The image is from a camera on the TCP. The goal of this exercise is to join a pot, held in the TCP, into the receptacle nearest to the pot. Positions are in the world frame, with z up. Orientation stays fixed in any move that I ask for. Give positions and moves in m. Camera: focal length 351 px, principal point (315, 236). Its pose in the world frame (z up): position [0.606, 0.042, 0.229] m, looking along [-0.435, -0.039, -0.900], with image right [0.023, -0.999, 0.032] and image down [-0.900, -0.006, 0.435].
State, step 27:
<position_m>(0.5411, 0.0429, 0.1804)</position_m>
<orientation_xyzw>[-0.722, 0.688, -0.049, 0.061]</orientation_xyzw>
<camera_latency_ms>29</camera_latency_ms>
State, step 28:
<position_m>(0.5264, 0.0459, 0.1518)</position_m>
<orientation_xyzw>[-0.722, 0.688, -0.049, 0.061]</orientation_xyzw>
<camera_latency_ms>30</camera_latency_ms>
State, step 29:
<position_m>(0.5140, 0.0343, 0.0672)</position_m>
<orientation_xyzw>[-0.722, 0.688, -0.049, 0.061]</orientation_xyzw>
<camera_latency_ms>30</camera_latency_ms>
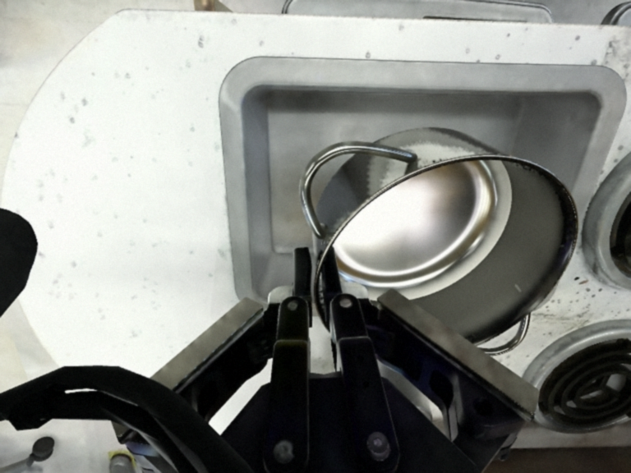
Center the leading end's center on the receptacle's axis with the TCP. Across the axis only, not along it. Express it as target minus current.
(-0.0061, -0.0106, 0.0000)
